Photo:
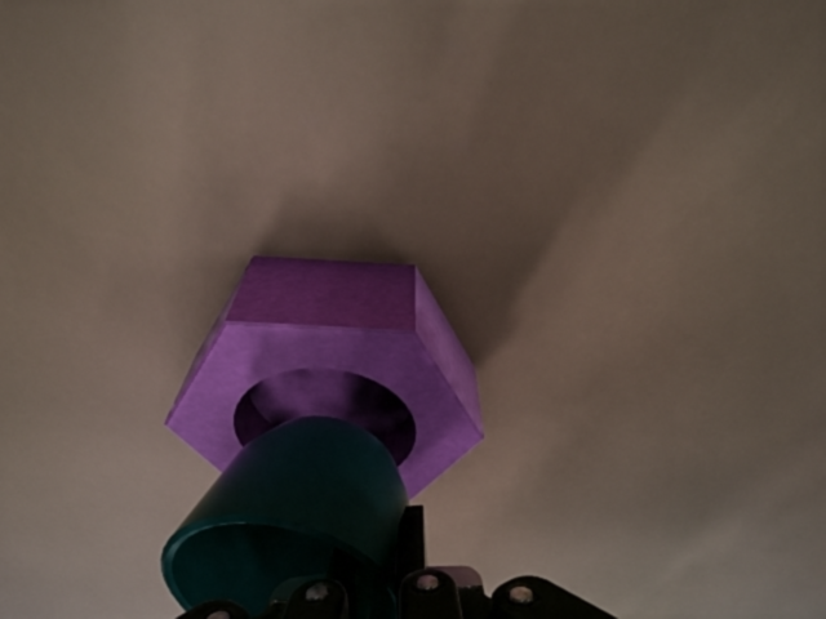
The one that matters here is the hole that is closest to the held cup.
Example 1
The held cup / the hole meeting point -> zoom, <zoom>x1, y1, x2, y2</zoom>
<zoom>120, 239, 500, 619</zoom>
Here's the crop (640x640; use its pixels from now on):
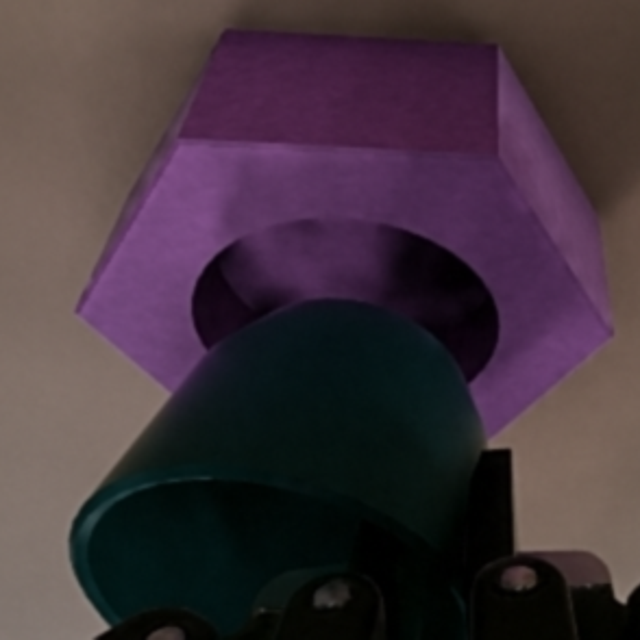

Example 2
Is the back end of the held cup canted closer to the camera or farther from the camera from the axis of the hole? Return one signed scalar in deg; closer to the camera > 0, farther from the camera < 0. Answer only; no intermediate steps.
5

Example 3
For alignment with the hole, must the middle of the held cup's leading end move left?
yes

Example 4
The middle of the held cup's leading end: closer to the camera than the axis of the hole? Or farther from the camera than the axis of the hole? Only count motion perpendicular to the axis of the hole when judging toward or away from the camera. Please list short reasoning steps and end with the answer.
Leading end at [354, 383], hole at [347, 327]
Gap along the axis ≈ 5.8 mm
Pushed straight in, it lands at [358, 359]
Its miss has a component of 30.5 px farther from the camera
Scale that way ≈ 3.23 px/mm
Offset = 30.5 / 3.23 = 9.4 mm
=> farther

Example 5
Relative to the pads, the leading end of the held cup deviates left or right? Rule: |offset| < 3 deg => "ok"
right

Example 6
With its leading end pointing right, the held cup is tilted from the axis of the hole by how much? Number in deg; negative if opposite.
9
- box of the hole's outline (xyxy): [191, 218, 498, 415]
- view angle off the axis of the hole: 52 deg
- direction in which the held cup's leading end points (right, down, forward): [0.14, -0.52, 0.84]
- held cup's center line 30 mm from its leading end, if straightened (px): [332, 536]
